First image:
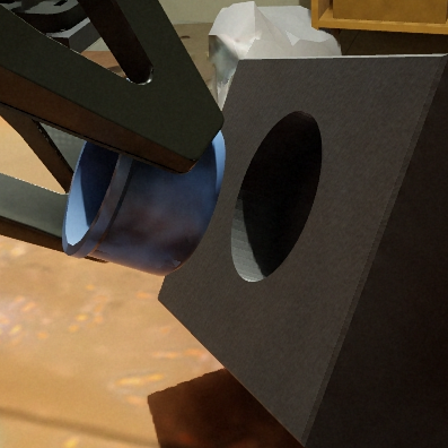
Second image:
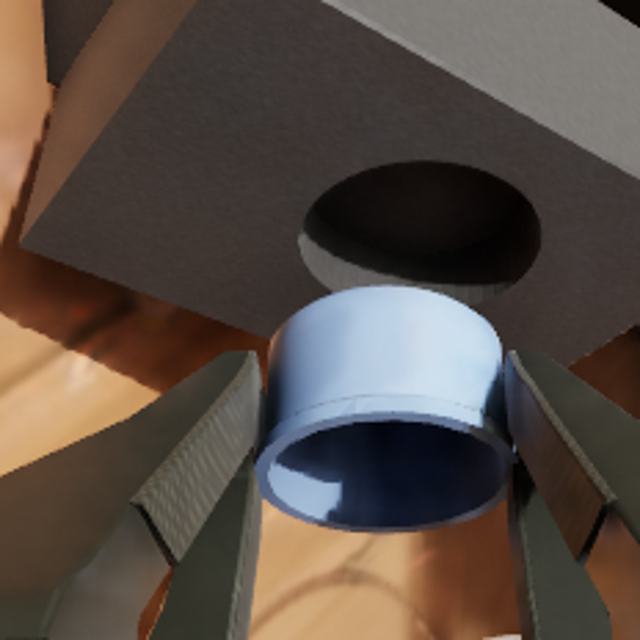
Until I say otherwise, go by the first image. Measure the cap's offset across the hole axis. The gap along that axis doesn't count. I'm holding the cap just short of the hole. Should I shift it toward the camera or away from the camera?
I should shift it toward the camera.

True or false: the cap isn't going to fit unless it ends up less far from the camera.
True

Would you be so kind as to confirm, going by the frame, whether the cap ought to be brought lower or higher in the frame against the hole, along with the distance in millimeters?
Higher, 5.9 mm

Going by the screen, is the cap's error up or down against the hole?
The error is down on the screen.
